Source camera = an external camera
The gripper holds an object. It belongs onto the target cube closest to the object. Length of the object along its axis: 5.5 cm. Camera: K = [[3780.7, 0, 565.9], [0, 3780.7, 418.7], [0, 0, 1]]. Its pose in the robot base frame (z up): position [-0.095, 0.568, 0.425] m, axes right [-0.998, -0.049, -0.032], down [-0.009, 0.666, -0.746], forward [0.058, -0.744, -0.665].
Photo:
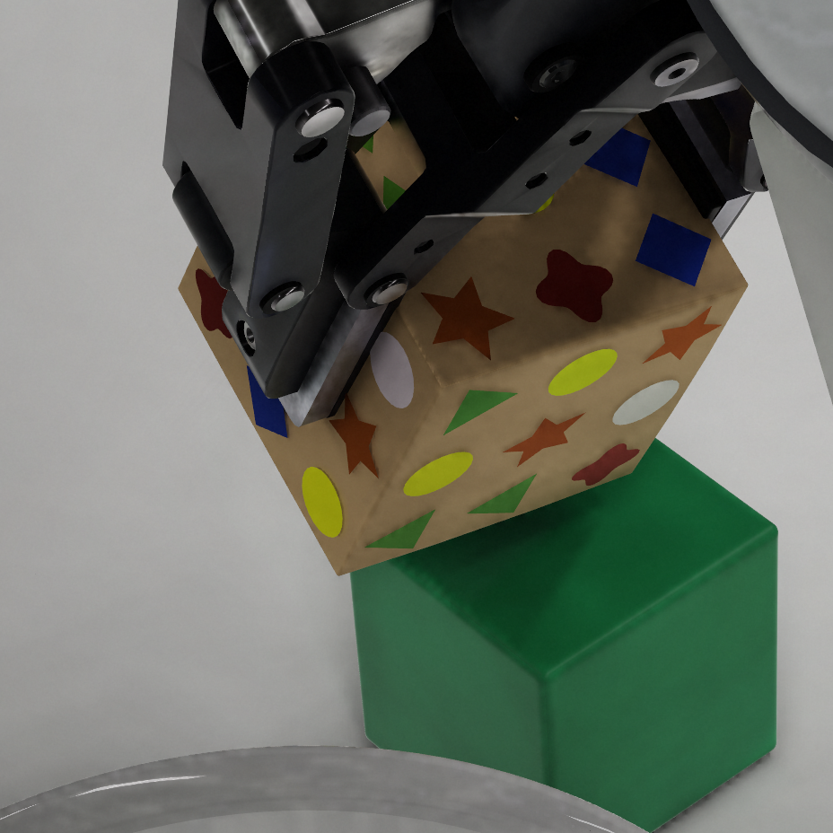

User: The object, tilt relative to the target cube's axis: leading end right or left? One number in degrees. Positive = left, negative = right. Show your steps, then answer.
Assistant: Leading end at (403, 389)
30 mm back along its center line: (461, 281)
If it were straight, that would be at (391, 237)
The difference has a component of 67.1 px right
At about 6.77 px/mm, that's 67.1 / 6.77 = 9.9 mm
Its top leans asin(9.9 / 30) = 19° that way, so its leading end points left
Answer: 19
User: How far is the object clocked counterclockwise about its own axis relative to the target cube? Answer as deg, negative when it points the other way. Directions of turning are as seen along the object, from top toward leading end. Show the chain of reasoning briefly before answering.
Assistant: Across its leading end, its midline runs from (324, 252) to (485, 530)
Matched to the target cube, that would run from (303, 260) to (506, 521)
So it's rolled about 9° clockwise
Answer: -9
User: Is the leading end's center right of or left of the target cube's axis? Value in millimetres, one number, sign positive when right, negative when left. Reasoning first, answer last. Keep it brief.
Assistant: Leading end at (403, 389), target cube at (560, 520)
Gap along the axis ≈ 19.7 mm
Pushed straight on, it lands at (411, 483)
Its miss has a component of 146.2 px left
Scale that way ≈ 6.41 px/mm
Offset = 146.2 / 6.41 = 22.8 mm
Answer: -22.8
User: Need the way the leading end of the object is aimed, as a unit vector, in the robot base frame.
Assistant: [0.36, -0.22, -0.91]
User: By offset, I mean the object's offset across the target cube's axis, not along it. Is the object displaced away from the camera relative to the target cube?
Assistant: Yes
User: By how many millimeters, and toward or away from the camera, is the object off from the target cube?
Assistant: 10.5 mm away from the camera.
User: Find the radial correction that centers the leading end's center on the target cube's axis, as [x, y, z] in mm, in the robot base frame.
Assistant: [-23.8, 8.0, 0.0]
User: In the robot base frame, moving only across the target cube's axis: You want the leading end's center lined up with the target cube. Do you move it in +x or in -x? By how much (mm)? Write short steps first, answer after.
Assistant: Move right ≈ 22.8 mm, along [-0.99, -0.11, 0.00]
Move away from the camera ≈ -10.5 mm, along [0.11, -0.99, 0.00]
x: 22.8 × -0.99 + -10.5 × 0.11 = -23.7 mm
Answer: 23.7 mm -x
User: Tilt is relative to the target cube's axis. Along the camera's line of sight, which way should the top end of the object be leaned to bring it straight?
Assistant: Away from the camera
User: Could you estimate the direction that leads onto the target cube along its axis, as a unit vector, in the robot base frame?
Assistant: [0.00, 0.00, -1.00]
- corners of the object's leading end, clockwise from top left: (175, 296), (466, 211), (628, 481), (335, 582)
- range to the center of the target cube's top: 58.7 cm
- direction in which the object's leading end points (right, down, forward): [-0.32, 0.53, 0.79]
